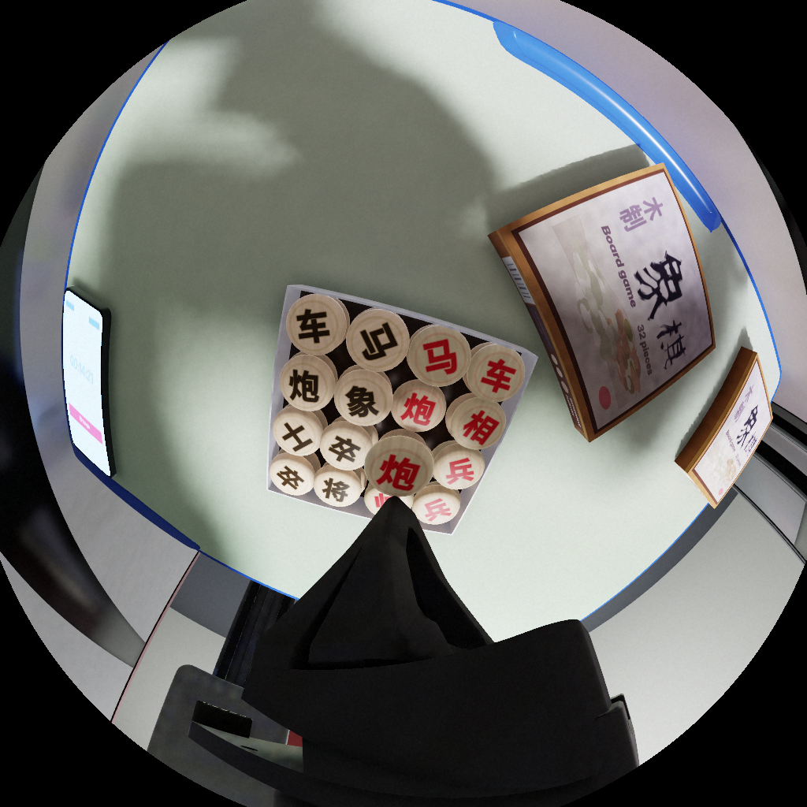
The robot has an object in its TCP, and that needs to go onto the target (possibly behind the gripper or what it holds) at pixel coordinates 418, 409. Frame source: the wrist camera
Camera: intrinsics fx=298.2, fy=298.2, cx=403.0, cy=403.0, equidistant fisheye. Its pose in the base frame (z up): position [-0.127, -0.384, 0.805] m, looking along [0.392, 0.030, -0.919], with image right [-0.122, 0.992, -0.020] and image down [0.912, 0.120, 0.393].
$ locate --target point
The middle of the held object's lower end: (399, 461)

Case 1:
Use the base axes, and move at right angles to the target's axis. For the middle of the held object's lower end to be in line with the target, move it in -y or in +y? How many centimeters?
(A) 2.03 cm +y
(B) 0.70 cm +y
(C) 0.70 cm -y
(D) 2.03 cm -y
B
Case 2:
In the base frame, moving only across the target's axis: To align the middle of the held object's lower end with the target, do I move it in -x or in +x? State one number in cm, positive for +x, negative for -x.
-1.01
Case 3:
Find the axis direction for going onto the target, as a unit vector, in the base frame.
[0.00, 0.00, -1.00]
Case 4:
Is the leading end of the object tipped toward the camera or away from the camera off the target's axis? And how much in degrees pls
0 degrees
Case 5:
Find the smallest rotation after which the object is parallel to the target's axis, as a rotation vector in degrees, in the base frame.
[0, 0, 0]
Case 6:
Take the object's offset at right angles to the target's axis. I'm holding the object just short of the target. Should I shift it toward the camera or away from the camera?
I should shift it toward the camera.
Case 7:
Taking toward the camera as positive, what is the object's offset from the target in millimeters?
-9.1 mm
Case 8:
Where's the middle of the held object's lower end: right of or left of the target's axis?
left
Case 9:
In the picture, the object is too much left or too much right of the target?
Too much left
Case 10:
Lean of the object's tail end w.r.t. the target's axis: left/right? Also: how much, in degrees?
0 degrees
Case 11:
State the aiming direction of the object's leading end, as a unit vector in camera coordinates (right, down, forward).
[0.02, -0.39, 0.92]
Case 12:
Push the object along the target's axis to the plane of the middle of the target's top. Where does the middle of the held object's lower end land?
(401, 426)
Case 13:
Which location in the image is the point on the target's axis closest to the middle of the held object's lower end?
(420, 441)
